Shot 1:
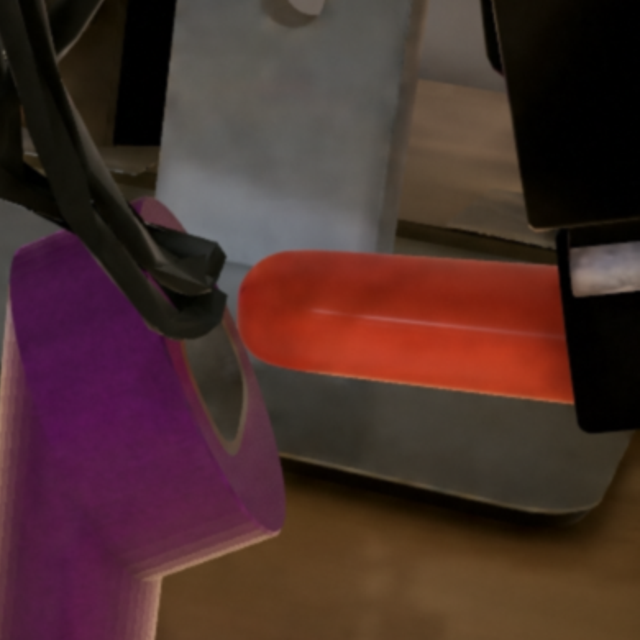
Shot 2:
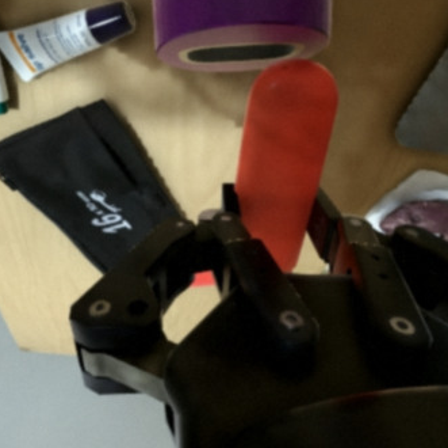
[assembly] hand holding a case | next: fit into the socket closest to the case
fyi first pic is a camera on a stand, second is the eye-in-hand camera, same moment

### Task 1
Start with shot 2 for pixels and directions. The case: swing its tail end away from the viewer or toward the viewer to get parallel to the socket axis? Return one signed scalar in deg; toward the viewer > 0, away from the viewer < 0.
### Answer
26
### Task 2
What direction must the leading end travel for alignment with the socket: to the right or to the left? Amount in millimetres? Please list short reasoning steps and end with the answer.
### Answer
Leading end at x=299, y=60, socket at x=239, y=54
Gap along the axis ≈ 4.3 mm
Pushed straight in, it lands at x=300, y=48
Its miss has a component of 60.6 px to the right
Scale that way ≈ 2.66 px/mm
Offset = 60.6 / 2.66 = 22.8 mm
Final answer: Left, 22.8 mm
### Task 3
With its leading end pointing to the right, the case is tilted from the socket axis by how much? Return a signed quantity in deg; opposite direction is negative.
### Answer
8
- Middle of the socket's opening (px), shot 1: x=214, y=363
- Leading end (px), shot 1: x=239, y=302
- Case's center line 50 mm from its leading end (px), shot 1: x=507, y=327
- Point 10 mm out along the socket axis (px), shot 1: x=265, y=343
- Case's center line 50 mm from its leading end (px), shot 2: x=278, y=171
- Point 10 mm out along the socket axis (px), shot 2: x=240, y=80
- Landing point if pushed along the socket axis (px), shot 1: x=218, y=310
